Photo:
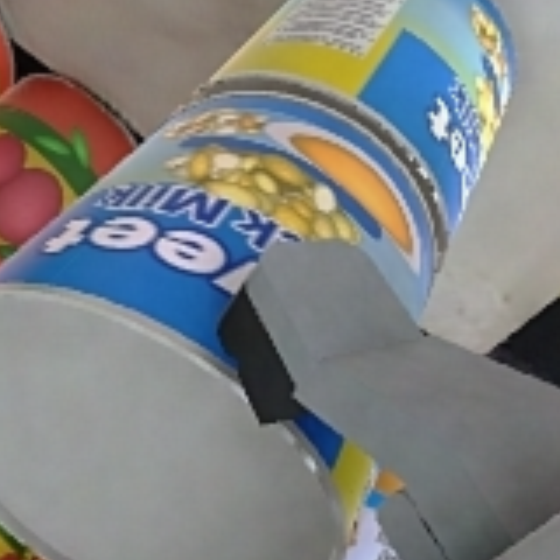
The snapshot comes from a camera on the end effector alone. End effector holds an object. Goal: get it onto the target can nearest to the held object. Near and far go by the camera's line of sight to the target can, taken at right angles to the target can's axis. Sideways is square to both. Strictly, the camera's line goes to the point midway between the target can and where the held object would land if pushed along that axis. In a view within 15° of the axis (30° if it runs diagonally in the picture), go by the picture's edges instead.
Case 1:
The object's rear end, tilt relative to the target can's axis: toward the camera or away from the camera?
Toward
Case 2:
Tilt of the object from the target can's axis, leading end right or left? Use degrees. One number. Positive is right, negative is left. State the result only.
-1
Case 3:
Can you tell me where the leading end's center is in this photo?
(274, 242)
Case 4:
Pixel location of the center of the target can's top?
(296, 210)
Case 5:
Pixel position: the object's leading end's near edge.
(355, 120)
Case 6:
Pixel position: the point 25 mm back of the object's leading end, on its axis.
(234, 303)
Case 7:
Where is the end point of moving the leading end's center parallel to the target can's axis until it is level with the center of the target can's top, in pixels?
(296, 210)
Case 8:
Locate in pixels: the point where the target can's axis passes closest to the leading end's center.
(273, 242)
